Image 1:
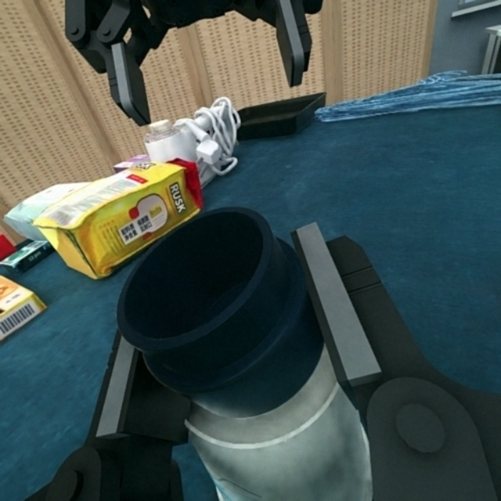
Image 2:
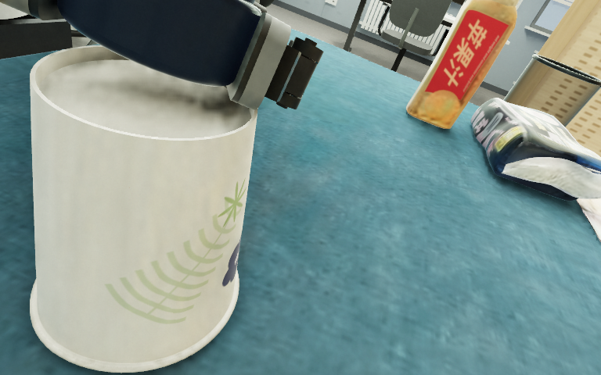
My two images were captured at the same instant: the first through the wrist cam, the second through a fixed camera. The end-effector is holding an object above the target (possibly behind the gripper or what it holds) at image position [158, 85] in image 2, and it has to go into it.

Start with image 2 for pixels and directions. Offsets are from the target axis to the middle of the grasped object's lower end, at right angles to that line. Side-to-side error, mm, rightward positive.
-1.2 mm
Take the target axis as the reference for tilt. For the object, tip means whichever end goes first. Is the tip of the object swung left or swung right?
It's swung left.
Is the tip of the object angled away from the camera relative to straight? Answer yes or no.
no
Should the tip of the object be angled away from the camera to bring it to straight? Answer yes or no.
yes
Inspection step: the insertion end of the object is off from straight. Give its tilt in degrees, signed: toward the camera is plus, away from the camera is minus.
6°
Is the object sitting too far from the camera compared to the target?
Yes
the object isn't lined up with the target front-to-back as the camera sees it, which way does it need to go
forward, toward the camera
